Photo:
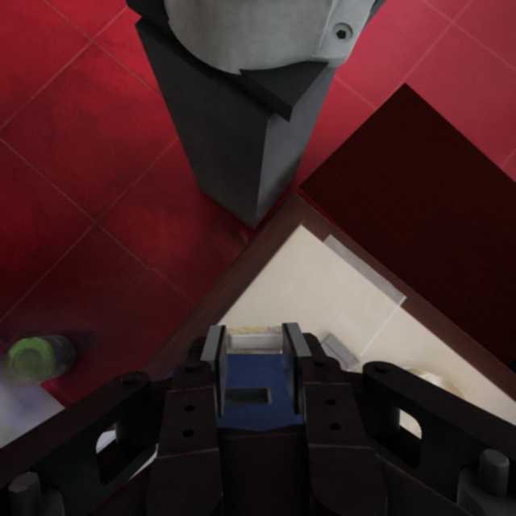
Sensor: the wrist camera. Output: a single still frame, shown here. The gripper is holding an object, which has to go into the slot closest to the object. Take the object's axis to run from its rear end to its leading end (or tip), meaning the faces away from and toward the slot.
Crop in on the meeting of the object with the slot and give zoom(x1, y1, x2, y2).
zoom(170, 290, 340, 460)
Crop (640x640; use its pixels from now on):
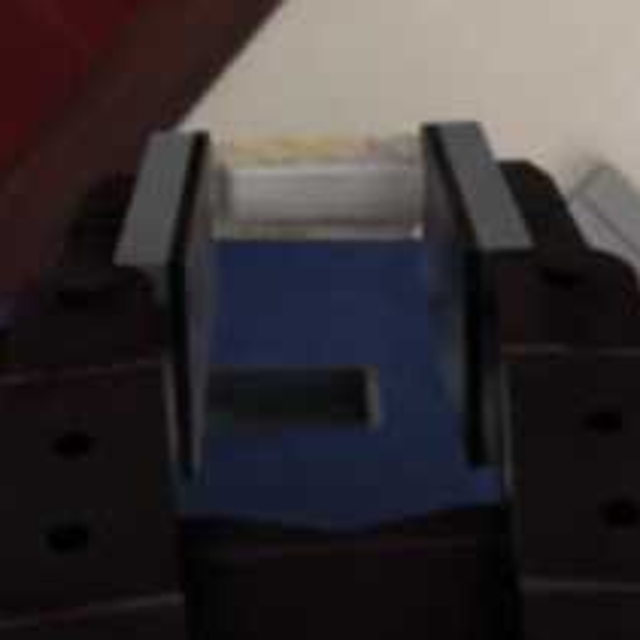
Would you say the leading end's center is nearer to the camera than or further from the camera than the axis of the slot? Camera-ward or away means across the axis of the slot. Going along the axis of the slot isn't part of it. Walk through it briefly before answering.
Leading end at (314, 228), slot at (255, 398)
Gap along the axis ≈ 34.4 mm
Pushed straight in, it lands at (313, 444)
Its miss has a component of 47.7 px nearer to the camera
Scale that way ≈ 5.62 px/mm
Offset = 47.7 / 5.62 = 8.5 mm
Answer: Nearer
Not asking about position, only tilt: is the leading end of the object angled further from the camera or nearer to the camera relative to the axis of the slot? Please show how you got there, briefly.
If it were straight, the object would be seen about 53° from end-on
It's seen about 51° from end-on
Its rear end leans 53 - 51 = 2° nearer to the camera, so its leading end points further from the camera
Answer: Further
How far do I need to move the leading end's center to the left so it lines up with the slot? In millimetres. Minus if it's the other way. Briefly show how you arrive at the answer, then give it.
Leading end at (314, 228), slot at (255, 398)
Gap along the axis ≈ 34.4 mm
Pushed straight in, it lands at (313, 444)
Its miss has a component of 57.8 px to the right
Scale that way ≈ 7.43 px/mm
Offset = 57.8 / 7.43 = 7.8 mm
Answer: 7.8
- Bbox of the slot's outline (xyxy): [138, 367, 371, 431]
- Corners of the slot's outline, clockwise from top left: (145, 373), (365, 367), (371, 425), (138, 431)
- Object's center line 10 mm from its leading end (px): (314, 161)
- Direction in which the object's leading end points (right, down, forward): [0.00, 0.91, 0.41]
